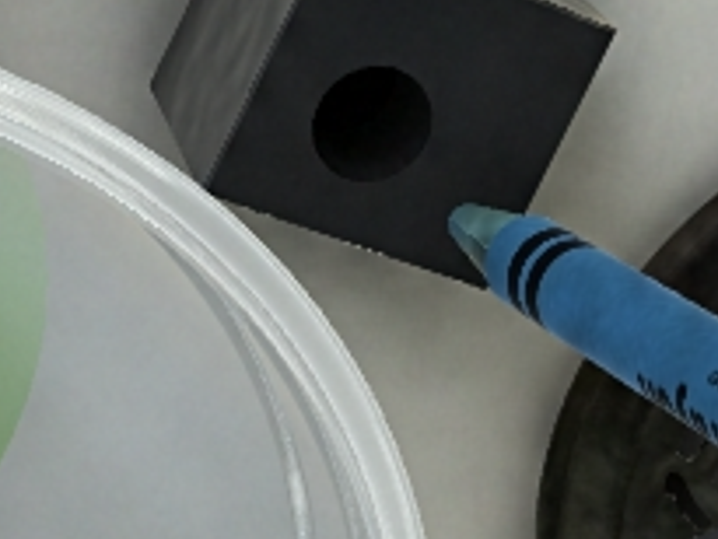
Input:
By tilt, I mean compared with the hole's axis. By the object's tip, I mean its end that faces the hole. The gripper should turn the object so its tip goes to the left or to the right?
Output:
So the tip goes to the right.
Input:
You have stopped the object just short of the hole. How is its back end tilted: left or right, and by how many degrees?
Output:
Right, 8°
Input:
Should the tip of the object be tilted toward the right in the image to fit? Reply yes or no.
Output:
yes
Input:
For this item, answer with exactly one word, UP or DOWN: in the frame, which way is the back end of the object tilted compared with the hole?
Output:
UP
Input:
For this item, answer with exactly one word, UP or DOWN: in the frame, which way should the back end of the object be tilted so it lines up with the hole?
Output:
DOWN
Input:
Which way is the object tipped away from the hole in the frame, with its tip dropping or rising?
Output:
dropping
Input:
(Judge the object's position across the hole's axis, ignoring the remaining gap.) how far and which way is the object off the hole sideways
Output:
6.2 mm right
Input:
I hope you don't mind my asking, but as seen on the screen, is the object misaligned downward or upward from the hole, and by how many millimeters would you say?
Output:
Downward, 7.1 mm
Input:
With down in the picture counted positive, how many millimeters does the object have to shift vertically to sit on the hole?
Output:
-7.1 mm
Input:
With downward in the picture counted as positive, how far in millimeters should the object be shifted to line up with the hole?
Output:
-7.1 mm
